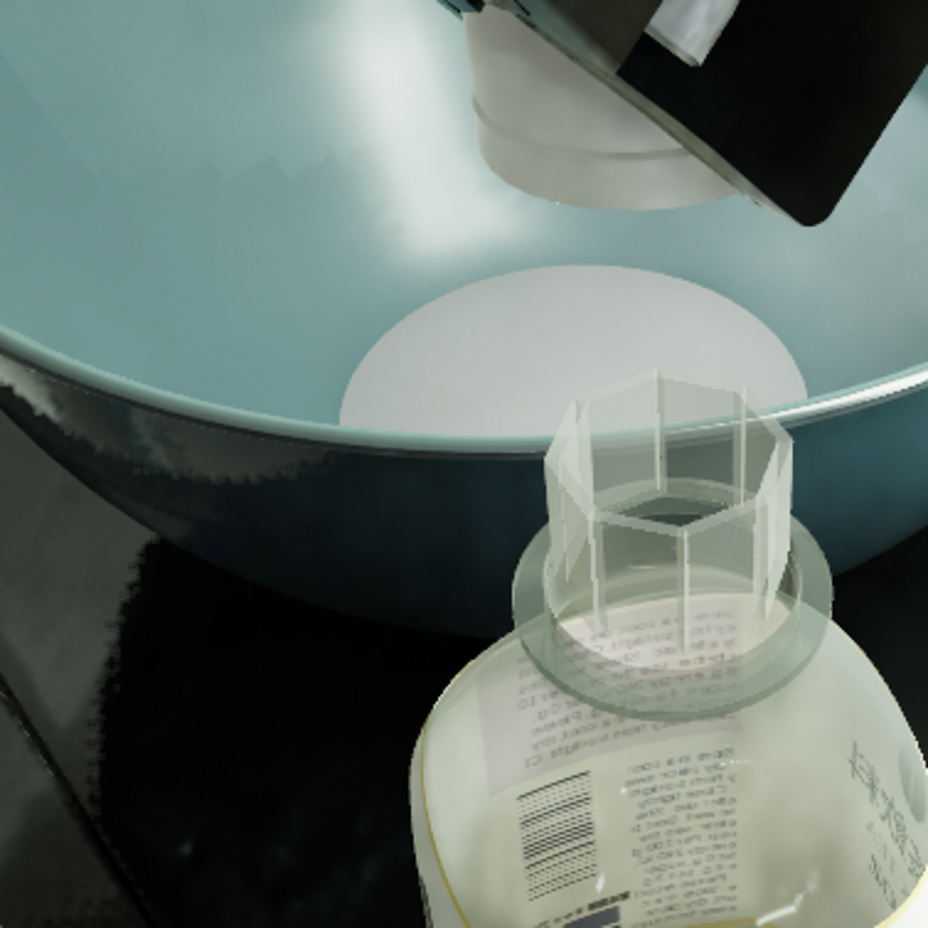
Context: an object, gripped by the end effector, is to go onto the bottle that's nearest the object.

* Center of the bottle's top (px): (669, 449)
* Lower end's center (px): (652, 128)
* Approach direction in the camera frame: [-0.06, 0.70, 0.71]
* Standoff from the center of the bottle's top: 35 mm
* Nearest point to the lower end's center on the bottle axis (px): (664, 140)
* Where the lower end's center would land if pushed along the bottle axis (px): (658, 436)

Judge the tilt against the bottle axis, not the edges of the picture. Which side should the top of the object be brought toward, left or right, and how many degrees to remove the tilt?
Right, 4°

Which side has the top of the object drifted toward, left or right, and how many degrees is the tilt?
Left, 4°

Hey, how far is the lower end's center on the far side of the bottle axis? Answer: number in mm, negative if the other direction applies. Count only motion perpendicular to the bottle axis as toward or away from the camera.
+2

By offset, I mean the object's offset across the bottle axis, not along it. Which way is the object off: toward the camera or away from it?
Away from the camera, 2 mm.

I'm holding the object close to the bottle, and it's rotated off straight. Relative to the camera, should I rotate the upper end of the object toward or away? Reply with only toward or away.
toward
